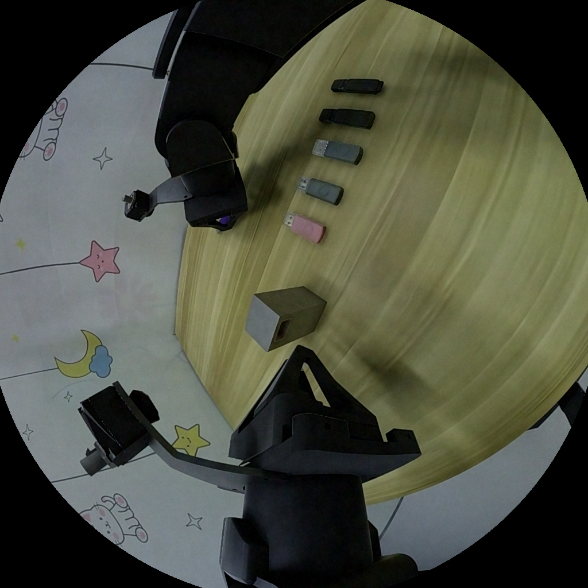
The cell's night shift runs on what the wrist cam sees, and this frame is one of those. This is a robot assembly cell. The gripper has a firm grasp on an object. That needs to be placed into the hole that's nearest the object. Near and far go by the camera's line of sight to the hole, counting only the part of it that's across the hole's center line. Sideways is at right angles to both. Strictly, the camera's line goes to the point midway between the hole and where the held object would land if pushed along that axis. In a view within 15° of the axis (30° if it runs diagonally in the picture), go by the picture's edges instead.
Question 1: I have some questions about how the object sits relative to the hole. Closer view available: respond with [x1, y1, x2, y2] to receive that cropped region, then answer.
[240, 300, 340, 400]
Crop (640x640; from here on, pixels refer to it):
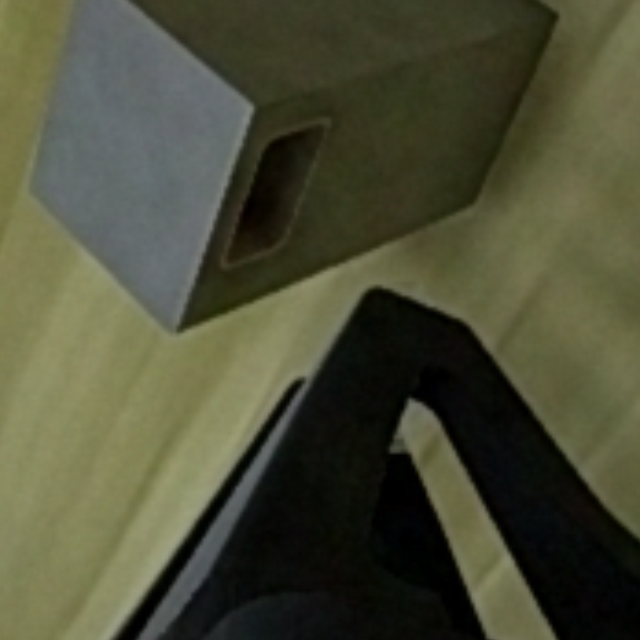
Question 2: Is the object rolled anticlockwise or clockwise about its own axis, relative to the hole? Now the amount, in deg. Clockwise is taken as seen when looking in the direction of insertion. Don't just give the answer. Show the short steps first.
Across its leading end, its midline runs from (336, 364) to (401, 279)
Matched to the hole, that would run from (344, 363) to (393, 280)
So it's rolled about 9° clockwise
Answer: Clockwise, 9°
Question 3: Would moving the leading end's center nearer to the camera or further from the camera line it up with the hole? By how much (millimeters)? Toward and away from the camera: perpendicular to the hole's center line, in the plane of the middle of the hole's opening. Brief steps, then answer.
Leading end at (368, 323), hole at (275, 194)
Gap along the axis ≈ 16.0 mm
Pushed straight in, it lands at (283, 249)
Its miss has a component of 42.9 px further from the camera
Scale that way ≈ 3.43 px/mm
Offset = 42.9 / 3.43 = 12.5 mm
Answer: Nearer, 12.5 mm
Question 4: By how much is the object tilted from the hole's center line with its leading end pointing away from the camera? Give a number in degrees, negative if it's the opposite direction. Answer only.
9
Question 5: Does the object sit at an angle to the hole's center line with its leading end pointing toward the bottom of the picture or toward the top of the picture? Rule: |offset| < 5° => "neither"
Up
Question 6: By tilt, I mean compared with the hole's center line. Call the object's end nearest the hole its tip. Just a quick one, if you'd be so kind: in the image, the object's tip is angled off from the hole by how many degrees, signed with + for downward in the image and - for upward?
-15°
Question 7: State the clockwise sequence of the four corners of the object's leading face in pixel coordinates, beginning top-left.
(379, 279), (423, 279), (358, 363), (313, 365)
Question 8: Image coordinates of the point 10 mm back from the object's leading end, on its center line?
(404, 382)
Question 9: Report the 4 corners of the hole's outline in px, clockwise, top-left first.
(266, 140), (329, 120), (282, 243), (221, 267)
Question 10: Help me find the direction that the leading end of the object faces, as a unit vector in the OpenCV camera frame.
[-0.44, -0.60, 0.67]
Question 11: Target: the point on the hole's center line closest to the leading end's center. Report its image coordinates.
(364, 271)
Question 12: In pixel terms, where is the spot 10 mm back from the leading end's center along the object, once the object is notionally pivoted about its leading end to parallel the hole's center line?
(424, 371)
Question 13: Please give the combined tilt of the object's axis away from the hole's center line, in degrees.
18°
